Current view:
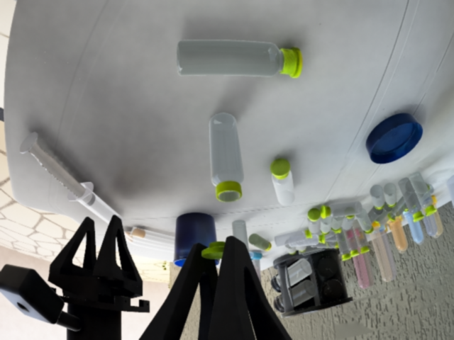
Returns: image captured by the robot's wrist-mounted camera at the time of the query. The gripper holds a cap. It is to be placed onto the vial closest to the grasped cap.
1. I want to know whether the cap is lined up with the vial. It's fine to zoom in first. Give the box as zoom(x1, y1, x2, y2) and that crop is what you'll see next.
zoom(150, 160, 270, 280)
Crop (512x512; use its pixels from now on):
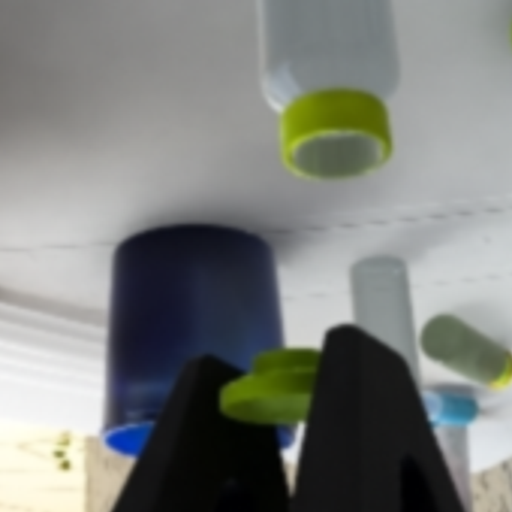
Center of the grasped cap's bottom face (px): (291, 357)
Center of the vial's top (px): (337, 156)
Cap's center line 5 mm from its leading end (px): (294, 397)
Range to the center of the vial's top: 12.7 cm
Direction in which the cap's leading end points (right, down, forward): [-0.07, -0.84, 0.54]
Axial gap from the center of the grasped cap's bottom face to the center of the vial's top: 25.1 mm
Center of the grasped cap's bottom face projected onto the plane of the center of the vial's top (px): (280, 173)
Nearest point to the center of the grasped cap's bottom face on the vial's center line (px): (355, 344)

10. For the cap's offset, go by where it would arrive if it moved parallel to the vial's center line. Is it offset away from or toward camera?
Away

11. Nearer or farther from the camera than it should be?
farther

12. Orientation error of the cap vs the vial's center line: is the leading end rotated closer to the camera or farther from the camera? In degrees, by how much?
Closer, 2°

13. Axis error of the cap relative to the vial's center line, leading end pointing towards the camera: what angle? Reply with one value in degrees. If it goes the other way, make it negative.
2
